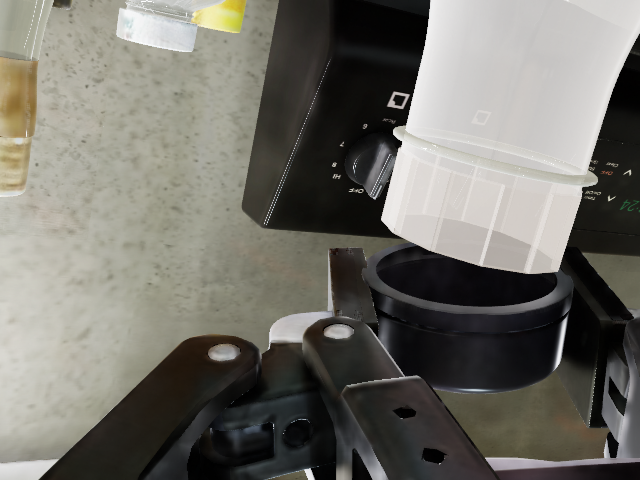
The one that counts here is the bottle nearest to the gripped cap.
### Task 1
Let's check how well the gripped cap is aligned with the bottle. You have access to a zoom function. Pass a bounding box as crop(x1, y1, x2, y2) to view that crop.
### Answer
crop(280, 120, 640, 480)
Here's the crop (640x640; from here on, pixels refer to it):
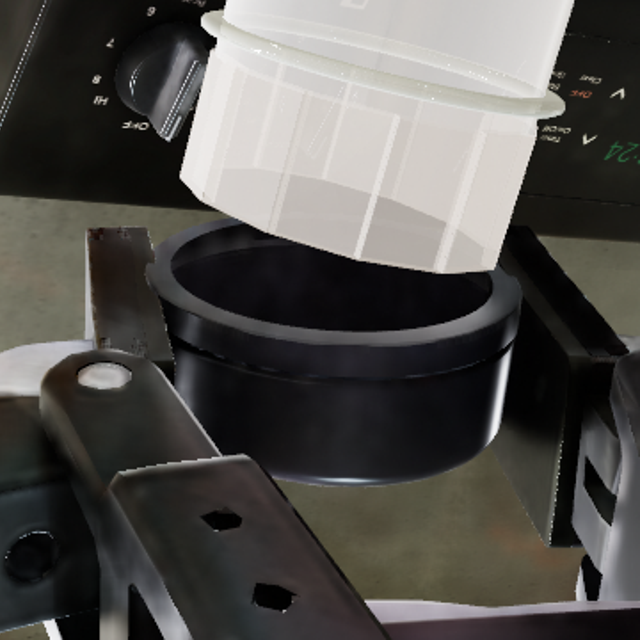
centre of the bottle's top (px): (338, 214)
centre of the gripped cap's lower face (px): (329, 268)
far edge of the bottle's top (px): (346, 183)
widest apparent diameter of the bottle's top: 327 px
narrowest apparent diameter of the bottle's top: 70 px
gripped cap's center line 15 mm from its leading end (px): (321, 390)
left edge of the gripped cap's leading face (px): (148, 252)
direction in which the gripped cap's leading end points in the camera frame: [0.00, -0.95, -0.32]
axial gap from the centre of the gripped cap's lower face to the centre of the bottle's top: 6.4 mm
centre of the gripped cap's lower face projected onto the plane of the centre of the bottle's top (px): (344, 214)
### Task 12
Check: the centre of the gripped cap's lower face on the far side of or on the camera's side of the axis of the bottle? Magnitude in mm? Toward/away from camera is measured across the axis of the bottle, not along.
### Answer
far side, 0.5 mm
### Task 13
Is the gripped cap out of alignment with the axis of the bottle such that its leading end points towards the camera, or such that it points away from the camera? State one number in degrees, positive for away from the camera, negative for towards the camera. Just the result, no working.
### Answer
-6
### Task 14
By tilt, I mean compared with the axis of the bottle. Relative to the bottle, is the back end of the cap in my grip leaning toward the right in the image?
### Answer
Yes
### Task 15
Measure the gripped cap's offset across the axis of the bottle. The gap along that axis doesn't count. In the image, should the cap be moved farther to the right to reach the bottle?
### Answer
No
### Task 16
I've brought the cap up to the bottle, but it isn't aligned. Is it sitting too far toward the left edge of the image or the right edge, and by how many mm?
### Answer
The right edge, 0.7 mm
